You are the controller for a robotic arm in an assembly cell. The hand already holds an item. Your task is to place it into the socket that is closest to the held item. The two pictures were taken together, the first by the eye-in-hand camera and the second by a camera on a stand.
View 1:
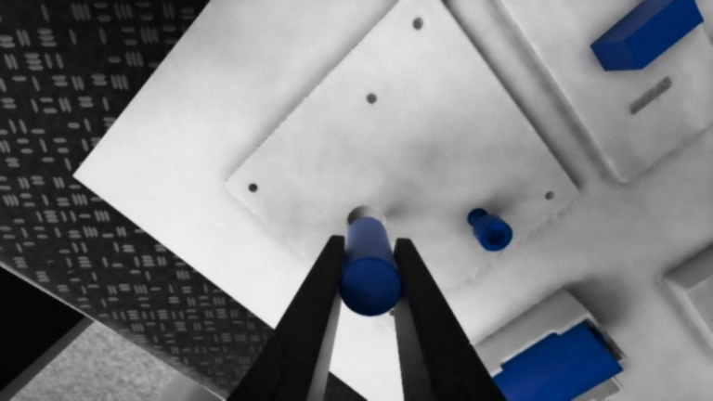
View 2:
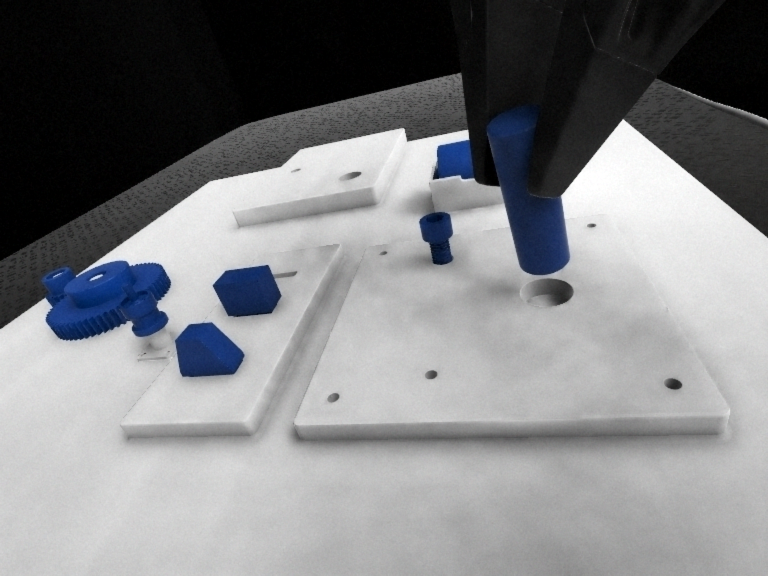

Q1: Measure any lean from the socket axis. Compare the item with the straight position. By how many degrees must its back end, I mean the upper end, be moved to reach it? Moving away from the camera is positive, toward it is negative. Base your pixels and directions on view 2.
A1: +10°

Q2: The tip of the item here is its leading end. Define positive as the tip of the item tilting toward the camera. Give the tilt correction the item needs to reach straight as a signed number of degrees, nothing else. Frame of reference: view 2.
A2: 10

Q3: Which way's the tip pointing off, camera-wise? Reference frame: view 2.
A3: Away from the camera.

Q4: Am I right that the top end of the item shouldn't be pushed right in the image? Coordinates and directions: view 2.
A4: No
